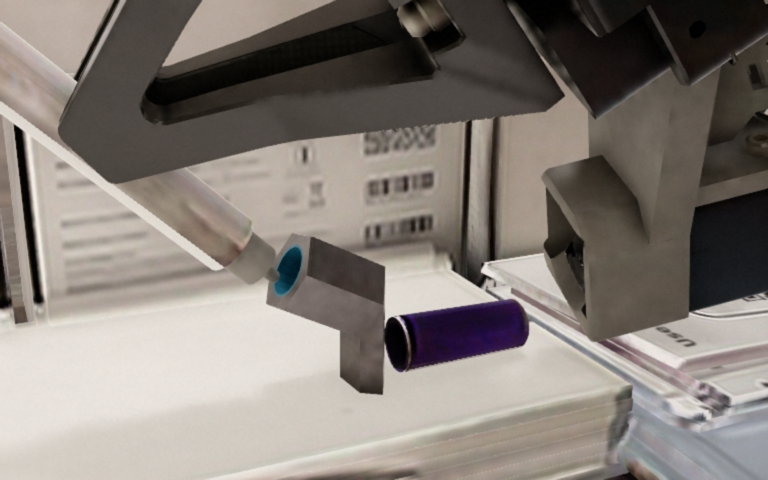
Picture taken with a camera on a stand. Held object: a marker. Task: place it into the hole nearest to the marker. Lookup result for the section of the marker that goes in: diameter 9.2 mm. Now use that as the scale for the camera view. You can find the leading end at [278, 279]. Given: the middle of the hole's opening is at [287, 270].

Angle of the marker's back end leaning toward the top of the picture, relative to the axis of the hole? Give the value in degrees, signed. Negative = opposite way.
15
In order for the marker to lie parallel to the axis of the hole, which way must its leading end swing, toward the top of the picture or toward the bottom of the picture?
Up
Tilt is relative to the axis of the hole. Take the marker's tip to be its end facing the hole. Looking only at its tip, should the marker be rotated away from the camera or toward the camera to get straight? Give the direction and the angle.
Toward the camera, 3°
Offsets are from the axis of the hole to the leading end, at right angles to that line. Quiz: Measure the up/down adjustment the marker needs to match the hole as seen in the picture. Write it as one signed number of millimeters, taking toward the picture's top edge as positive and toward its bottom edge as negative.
+3 mm
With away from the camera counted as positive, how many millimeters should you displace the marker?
-2 mm
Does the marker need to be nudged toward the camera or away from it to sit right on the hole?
Toward it
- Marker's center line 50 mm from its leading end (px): [83, 131]
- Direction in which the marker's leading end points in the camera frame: [0.65, 0.56, 0.51]
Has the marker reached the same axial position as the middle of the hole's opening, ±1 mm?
Yes
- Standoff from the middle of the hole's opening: 1 mm
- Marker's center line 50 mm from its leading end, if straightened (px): [44, 191]
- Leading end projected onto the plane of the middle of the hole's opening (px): [280, 280]
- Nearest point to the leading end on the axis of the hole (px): [285, 269]
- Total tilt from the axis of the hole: 15°
